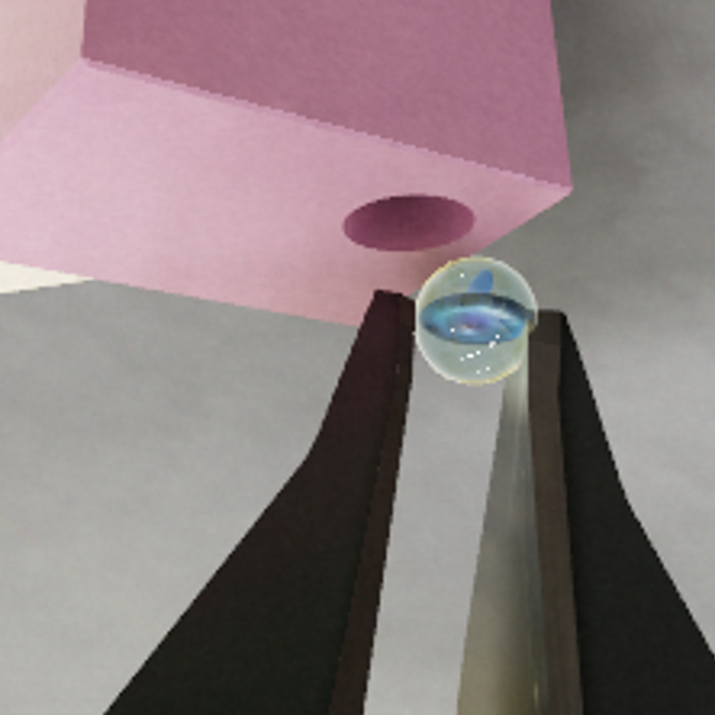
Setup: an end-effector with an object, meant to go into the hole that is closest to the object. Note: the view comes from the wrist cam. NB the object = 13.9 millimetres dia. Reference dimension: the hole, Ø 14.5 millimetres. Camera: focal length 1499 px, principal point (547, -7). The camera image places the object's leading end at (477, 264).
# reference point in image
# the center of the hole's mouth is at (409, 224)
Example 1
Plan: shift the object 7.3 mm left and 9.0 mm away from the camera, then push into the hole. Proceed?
Not yet. That move goes the wrong way. Swing the object's rear end 5.4° right and 5.9° away from the camera, pivoting on its leading end. Shift the object 7.3 mm left and 9.0 mm towards the camera. Then guide it straight in.
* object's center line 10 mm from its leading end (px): (475, 345)
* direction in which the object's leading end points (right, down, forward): [-0.01, -0.77, 0.63]
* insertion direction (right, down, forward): [-0.10, -0.83, 0.55]
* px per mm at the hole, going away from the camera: 3.9
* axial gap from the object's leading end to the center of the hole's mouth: 1.5 mm
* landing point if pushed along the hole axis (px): (476, 252)
